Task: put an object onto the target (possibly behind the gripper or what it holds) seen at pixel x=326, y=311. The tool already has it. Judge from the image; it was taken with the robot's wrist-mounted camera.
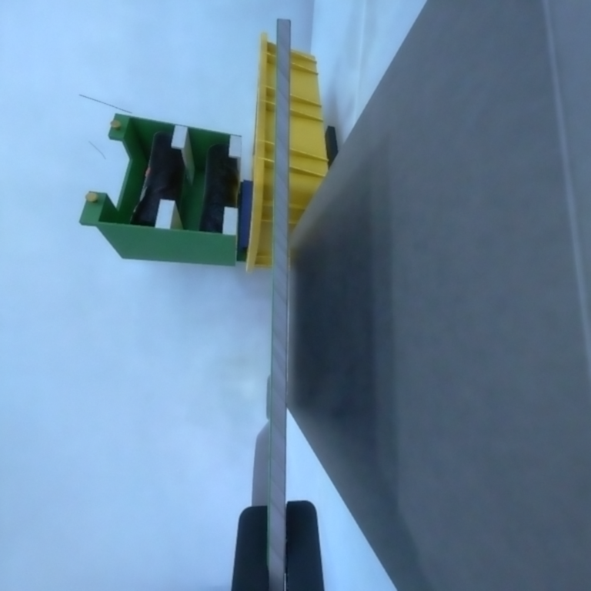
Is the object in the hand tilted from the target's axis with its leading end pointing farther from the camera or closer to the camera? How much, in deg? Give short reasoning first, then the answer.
If it were straight, the object would be seen about 80° from end-on
It's seen about 89° from end-on
Its back end leans 89 - 80 = 9° farther from the camera, so its leading end points closer to the camera
=> Closer, 9 degrees

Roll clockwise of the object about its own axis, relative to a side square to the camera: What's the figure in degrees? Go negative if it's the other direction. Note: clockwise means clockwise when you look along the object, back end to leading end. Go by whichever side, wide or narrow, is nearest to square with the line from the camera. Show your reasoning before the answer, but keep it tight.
Across its leading end, its midline runs from [279, 467] to [282, 203]
Square to the camera, that would run from [279, 468] to [282, 204]
So it's rolled about 1° clockwise
=> 1

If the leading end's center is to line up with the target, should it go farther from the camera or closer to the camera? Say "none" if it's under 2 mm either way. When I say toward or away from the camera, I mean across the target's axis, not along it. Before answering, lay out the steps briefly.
Leading end at [281, 328], target at [326, 311]
Gap along the axis ≈ 25.8 mm
Pushed straight on, it lands at [317, 328]
Its miss has a component of 8.8 px farther from the camera
Scale that way ≈ 0.48 px/mm
Offset = 8.8 / 0.48 = 18.3 mm
=> Closer

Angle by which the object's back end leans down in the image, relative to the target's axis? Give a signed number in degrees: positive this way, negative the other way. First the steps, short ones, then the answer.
Leading end at [281, 328]
10 mm back along its center line: [266, 327]
If it were straight, that would be at [266, 327]
The difference has a component of 0.3 px down in the image
At about 1.49 px/mm, that's 0.3 / 1.49 = 0.2 mm
Its back end leans asin(0.2 / 10) = 1° that way, so its leading end points up in the image
=> 1
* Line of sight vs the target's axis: 70 degrees
